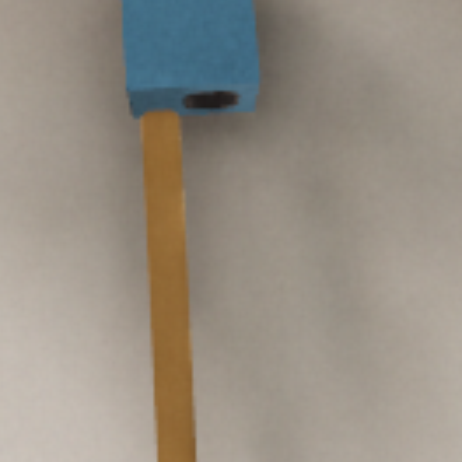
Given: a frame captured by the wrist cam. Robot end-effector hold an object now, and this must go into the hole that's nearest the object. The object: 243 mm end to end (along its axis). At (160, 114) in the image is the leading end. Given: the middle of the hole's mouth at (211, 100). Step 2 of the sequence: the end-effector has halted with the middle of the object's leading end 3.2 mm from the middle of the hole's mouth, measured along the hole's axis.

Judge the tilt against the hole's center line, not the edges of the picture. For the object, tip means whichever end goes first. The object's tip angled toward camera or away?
toward

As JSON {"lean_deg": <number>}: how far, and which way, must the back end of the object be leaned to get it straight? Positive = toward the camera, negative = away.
{"lean_deg": 3}

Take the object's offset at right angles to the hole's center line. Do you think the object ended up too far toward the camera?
Yes

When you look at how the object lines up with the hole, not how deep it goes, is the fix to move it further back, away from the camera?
Yes
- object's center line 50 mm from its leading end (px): (174, 393)
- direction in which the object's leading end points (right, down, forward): [-0.05, -1.00, 0.00]
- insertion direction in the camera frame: [-0.05, -1.00, 0.06]
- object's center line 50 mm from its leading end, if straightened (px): (175, 394)
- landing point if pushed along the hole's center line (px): (159, 97)
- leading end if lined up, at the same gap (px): (212, 116)
